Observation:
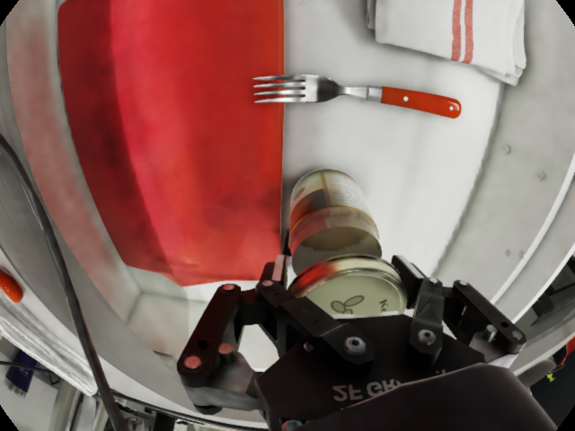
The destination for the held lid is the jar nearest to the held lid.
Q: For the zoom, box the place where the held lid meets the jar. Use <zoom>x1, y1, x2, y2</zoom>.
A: <zoom>260, 120, 480, 340</zoom>
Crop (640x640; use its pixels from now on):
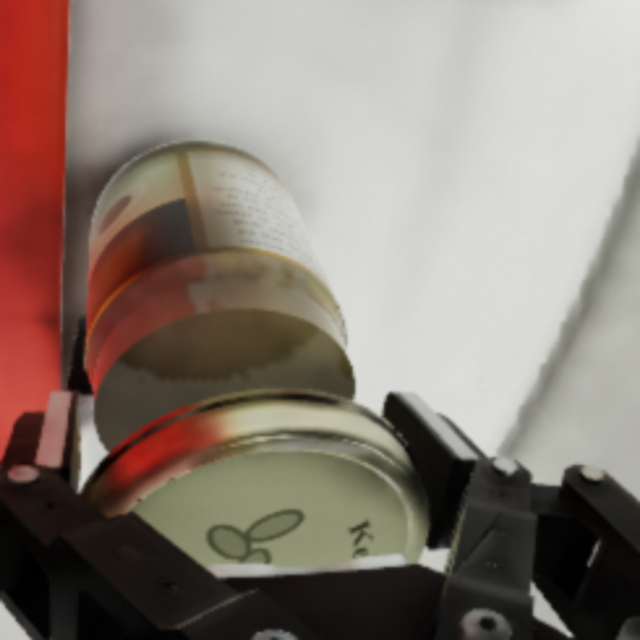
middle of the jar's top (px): (226, 413)
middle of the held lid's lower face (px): (248, 533)
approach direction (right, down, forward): [0.03, -0.58, 0.81]
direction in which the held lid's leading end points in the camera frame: [0.03, -0.43, 0.90]
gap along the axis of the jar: 39.0 mm
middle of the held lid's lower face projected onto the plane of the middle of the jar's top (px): (227, 401)
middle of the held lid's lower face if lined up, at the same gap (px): (246, 543)
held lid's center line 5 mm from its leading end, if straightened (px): (251, 553)

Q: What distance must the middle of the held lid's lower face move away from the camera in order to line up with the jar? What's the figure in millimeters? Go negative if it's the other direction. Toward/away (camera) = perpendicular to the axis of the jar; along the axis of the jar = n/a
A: 4.2

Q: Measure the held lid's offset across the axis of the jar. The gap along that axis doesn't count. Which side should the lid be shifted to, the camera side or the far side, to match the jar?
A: The far side, 4.2 mm.

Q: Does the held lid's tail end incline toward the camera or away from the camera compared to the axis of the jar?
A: toward

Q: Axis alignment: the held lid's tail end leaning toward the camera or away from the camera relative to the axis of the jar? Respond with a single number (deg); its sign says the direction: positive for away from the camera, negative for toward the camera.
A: -10

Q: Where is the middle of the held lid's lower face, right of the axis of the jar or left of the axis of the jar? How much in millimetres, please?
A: 0.7 mm right
